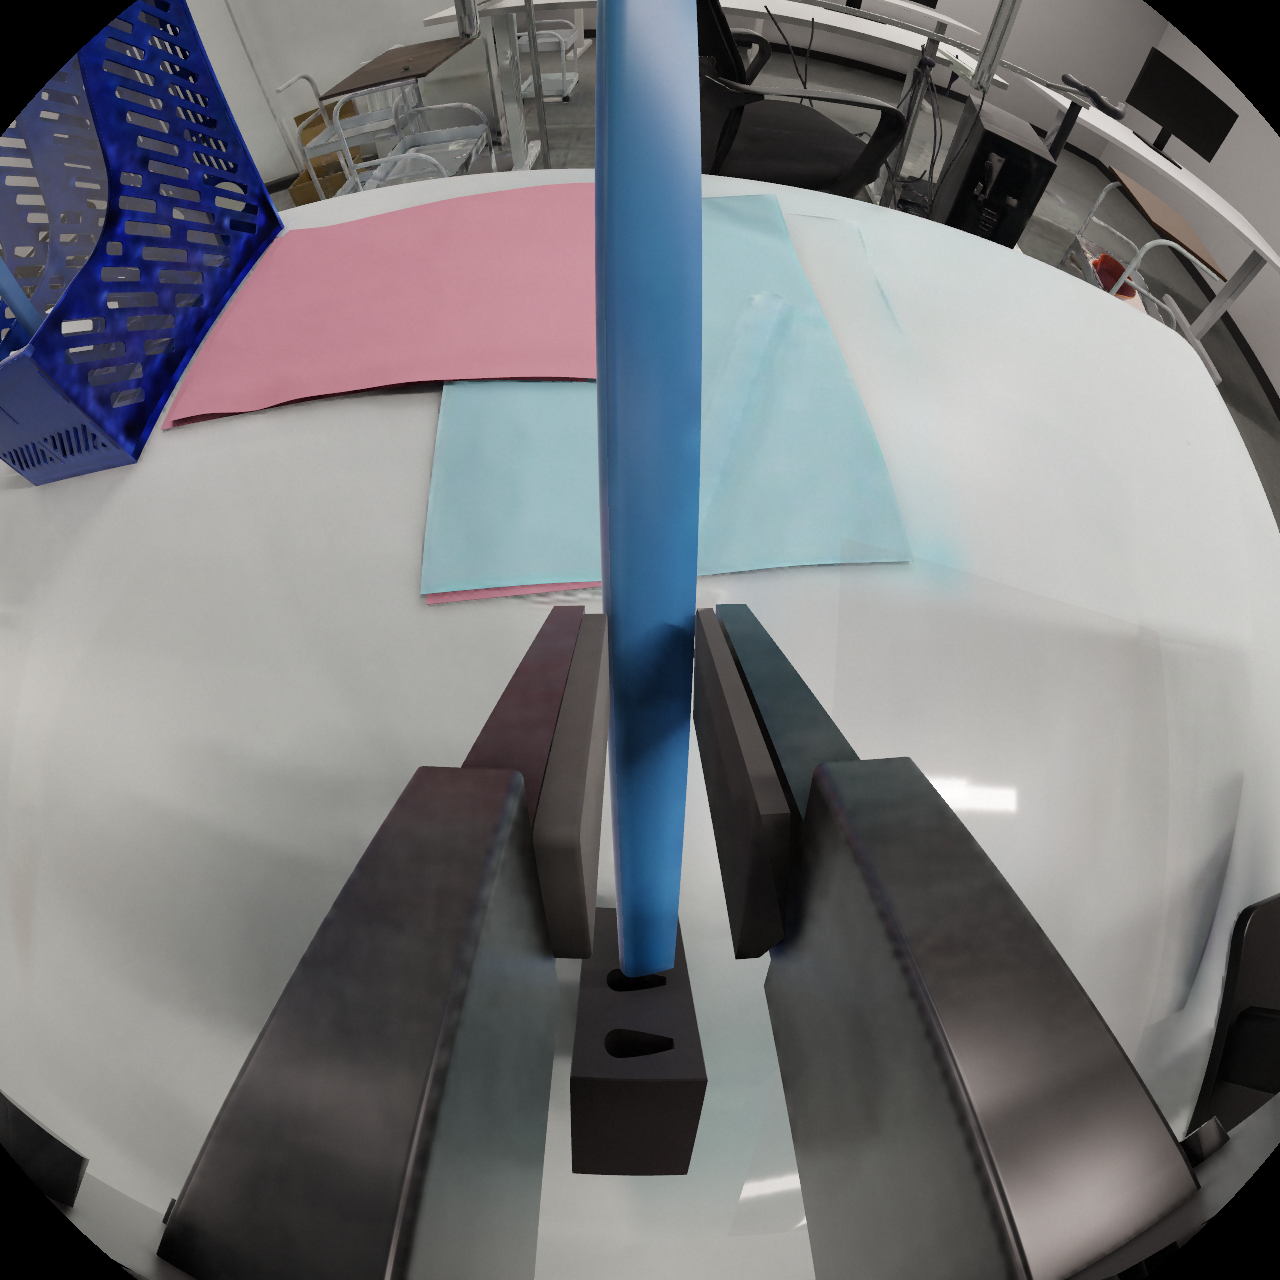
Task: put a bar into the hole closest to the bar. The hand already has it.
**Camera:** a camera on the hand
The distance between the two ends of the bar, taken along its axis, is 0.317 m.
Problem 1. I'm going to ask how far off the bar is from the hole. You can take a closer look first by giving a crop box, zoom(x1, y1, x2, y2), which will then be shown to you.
zoom(540, 830, 770, 1060)
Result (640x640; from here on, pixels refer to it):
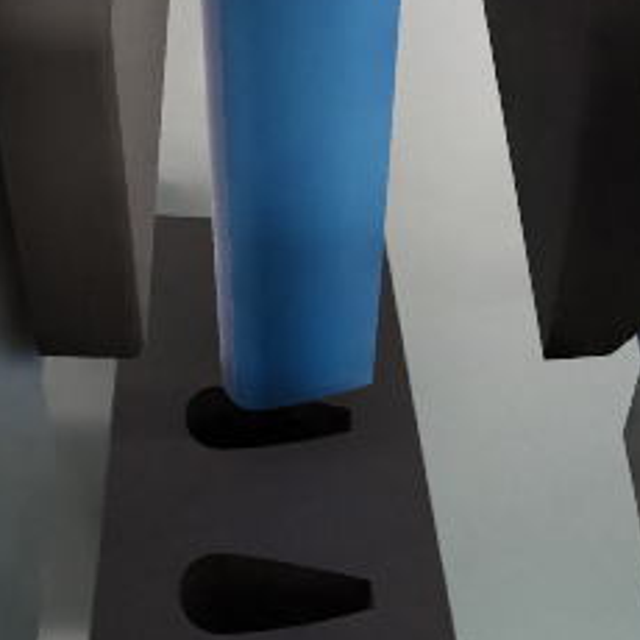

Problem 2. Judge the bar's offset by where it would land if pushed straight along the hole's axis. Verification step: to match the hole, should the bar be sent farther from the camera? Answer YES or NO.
YES

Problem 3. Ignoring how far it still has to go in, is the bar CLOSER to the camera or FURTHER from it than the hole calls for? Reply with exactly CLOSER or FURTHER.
CLOSER

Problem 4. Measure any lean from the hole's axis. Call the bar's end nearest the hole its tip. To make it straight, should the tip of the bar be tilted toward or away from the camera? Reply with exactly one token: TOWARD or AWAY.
TOWARD

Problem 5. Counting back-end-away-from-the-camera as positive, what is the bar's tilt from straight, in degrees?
-22 degrees

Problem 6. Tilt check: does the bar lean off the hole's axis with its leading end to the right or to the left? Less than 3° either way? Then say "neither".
neither

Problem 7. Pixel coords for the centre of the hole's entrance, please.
[268, 418]

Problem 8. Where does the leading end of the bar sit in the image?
[296, 373]

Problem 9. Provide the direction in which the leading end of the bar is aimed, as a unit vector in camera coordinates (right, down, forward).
[0.00, 0.89, 0.45]

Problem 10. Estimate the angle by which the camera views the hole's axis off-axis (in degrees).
51°

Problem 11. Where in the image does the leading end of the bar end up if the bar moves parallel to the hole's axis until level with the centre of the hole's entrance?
[292, 430]
